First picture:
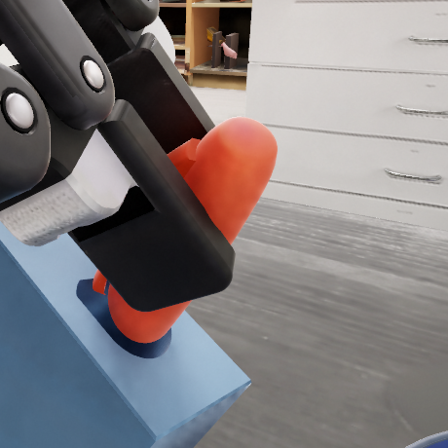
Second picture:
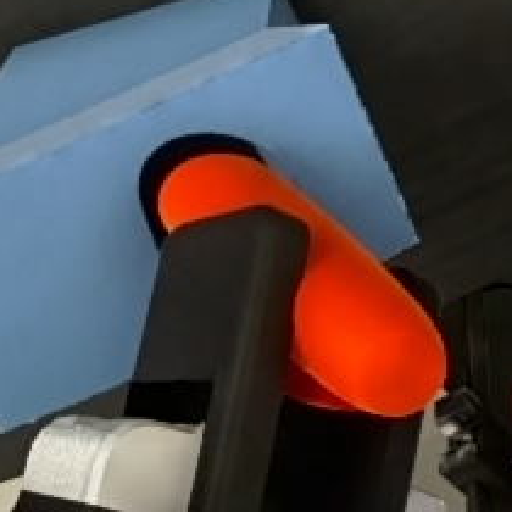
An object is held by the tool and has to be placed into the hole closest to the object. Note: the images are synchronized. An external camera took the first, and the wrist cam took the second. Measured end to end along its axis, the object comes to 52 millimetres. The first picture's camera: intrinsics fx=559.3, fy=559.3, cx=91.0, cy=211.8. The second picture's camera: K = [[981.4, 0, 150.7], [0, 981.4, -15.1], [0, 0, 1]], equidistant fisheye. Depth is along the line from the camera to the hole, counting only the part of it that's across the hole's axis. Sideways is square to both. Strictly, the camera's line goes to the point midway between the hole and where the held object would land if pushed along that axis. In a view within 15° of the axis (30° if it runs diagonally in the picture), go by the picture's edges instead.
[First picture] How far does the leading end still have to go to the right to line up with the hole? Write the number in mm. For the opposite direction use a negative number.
0.2
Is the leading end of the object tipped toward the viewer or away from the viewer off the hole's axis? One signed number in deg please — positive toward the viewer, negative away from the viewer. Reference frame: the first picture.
-19.0
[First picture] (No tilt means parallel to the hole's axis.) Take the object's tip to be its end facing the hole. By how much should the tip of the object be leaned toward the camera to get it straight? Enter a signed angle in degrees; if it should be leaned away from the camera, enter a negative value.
19.0°
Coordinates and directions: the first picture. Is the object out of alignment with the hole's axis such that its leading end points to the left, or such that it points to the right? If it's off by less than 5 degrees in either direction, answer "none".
none
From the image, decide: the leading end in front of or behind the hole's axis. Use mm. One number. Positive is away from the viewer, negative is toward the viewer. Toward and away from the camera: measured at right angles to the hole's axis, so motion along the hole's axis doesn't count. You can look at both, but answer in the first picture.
0.3
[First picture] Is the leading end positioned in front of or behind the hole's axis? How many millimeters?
Behind, 0.3 mm
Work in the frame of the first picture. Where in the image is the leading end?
x=137, y=299
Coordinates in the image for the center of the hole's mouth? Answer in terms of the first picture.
x=130, y=312
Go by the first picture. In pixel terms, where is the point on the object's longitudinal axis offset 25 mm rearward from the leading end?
x=182, y=232
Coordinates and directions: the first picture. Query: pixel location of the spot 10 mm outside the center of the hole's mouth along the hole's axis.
x=151, y=281
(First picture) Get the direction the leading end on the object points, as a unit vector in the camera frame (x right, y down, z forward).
[-0.30, 0.64, 0.71]
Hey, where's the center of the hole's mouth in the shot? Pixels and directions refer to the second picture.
x=221, y=206
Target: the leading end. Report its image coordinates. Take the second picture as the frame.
x=223, y=210
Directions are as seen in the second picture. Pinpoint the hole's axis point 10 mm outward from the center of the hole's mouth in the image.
x=232, y=218
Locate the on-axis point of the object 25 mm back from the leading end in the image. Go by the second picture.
x=297, y=281
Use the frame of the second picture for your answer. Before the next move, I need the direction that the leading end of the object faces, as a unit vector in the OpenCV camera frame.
[-0.32, -0.17, 0.93]
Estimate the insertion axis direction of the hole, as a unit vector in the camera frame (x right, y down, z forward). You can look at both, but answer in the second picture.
[-0.09, 0.06, 0.99]
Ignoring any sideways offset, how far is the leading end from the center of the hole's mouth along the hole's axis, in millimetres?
3.9 mm
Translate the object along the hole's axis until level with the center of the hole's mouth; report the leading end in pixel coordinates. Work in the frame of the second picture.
x=218, y=206
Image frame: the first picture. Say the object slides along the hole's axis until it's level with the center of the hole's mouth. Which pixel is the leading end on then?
x=129, y=310
